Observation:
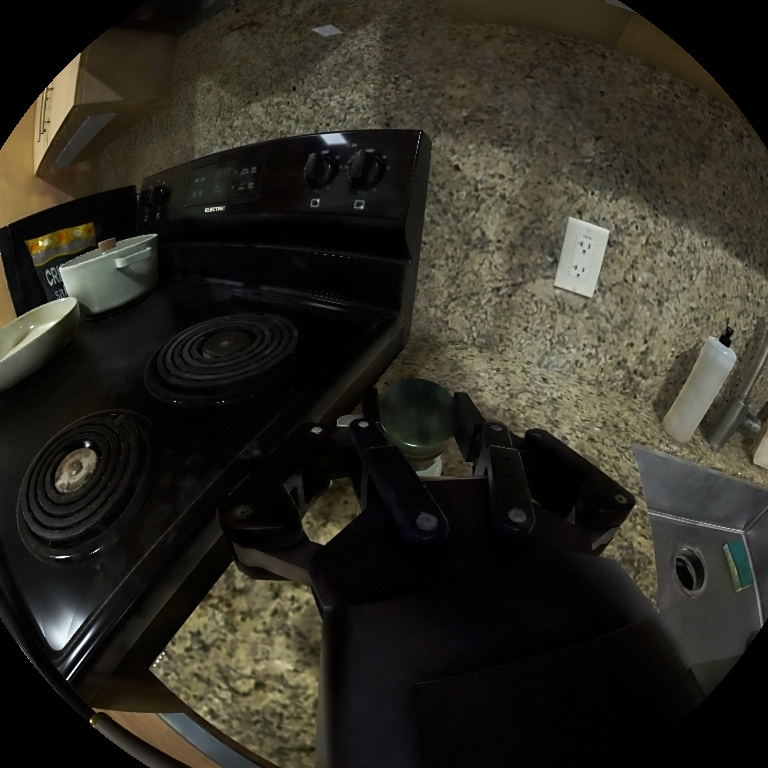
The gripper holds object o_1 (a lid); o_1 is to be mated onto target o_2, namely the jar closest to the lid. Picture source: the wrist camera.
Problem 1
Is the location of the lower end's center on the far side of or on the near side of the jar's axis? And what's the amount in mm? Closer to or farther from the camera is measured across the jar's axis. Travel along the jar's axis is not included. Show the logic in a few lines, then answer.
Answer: Lower end at (413, 426), jar at (409, 448)
Gap along the axis ≈ 17.8 mm
Pushed straight on, it lands at (409, 448)
Its miss has a component of 0.3 px to the far side
Scale that way ≈ 1.23 px/mm
Offset = 0.3 / 1.23 = 0.2 mm
Answer: Far side, 0.2 mm
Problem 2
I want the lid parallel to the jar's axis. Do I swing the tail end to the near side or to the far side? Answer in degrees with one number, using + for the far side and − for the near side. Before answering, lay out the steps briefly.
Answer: Lower end at (413, 426)
10 mm back along its center line: (416, 416)
If it were straight, that would be at (416, 412)
The difference has a component of 2.9 px to the near side
At about 1.22 px/mm, that's 2.9 / 1.22 = 2.4 mm
Its tail end leans asin(2.4 / 10) = 14° that way, so its lower end points to the far side
Answer: +14
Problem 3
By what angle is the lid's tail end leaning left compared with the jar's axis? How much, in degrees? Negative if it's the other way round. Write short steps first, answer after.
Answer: Lower end at (413, 426)
10 mm back along its center line: (416, 416)
If it were straight, that would be at (416, 412)
The difference has a component of 1.2 px right
At about 1.89 px/mm, that's 1.2 / 1.89 = 0.6 mm
Its tail end leans asin(0.6 / 10) = 3° that way, so its lower end points left
Answer: -3
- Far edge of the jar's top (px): (413, 426)
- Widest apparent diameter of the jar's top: 65 px
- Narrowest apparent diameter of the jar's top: 47 px
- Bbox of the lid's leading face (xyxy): [373, 394, 452, 462]
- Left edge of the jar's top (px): (376, 442)
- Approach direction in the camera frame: [-0.08, 0.81, 0.58]
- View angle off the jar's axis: 43°
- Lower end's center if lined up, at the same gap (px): (413, 426)
